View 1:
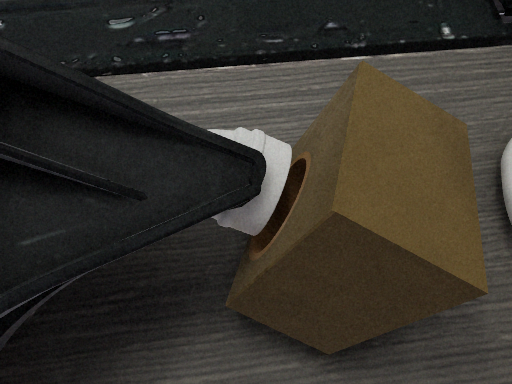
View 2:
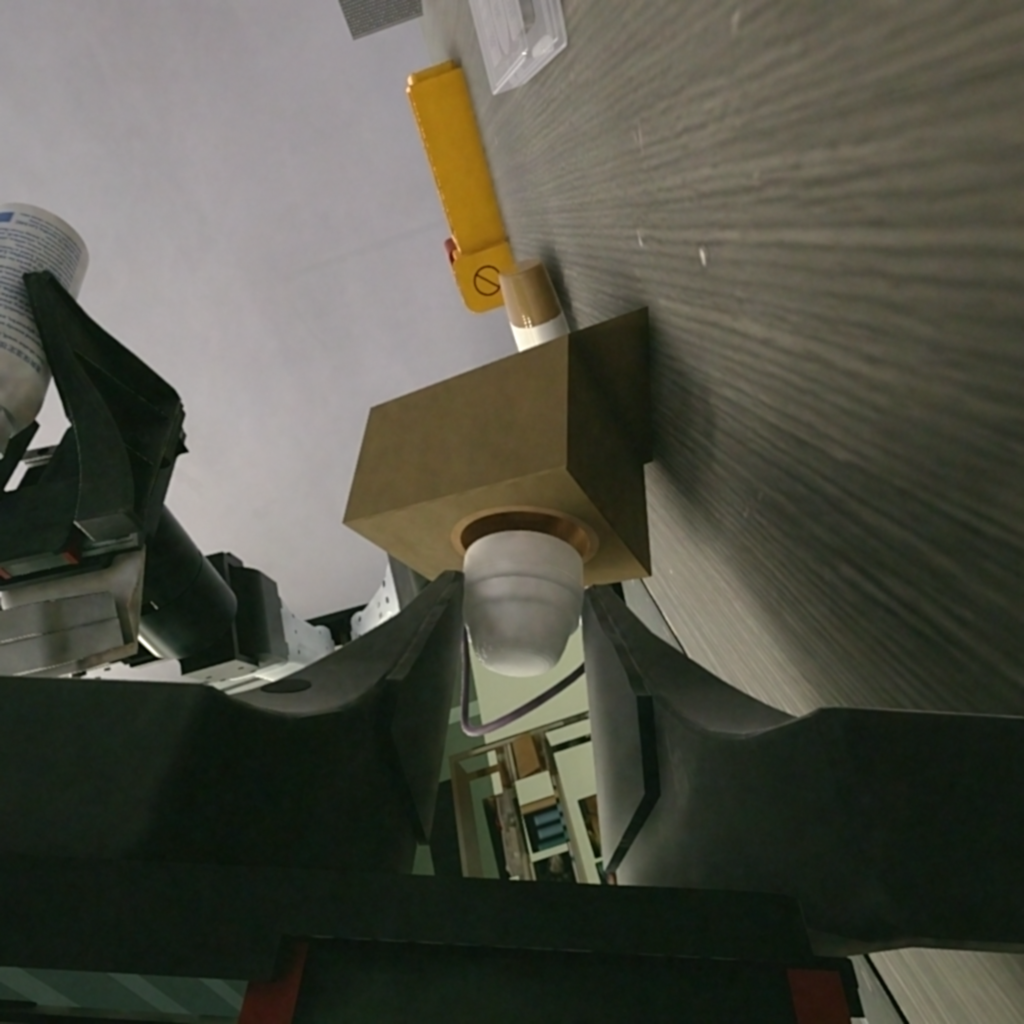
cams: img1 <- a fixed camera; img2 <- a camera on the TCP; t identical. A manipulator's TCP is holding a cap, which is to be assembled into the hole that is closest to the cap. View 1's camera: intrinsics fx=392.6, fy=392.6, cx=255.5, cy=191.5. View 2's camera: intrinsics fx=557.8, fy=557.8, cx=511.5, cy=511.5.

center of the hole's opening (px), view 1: [277, 205]
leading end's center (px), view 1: [270, 189]
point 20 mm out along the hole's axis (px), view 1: [226, 178]
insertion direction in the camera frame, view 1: [0.87, 0.46, 0.15]
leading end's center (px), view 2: [523, 564]
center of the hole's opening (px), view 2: [524, 544]
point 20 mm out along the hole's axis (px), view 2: [521, 610]
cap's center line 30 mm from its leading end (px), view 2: [517, 664]
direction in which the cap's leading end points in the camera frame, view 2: [0.07, -0.79, 0.60]
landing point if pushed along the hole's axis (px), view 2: [524, 549]
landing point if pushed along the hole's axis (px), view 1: [282, 196]
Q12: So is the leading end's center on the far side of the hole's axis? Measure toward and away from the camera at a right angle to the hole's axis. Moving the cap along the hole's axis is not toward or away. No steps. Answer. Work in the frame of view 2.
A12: yes
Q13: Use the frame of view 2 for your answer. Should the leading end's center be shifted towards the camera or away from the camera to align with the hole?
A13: towards
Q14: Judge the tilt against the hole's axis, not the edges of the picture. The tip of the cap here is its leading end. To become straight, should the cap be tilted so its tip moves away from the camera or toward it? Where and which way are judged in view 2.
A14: It should be tilted so its tip moves toward the camera.
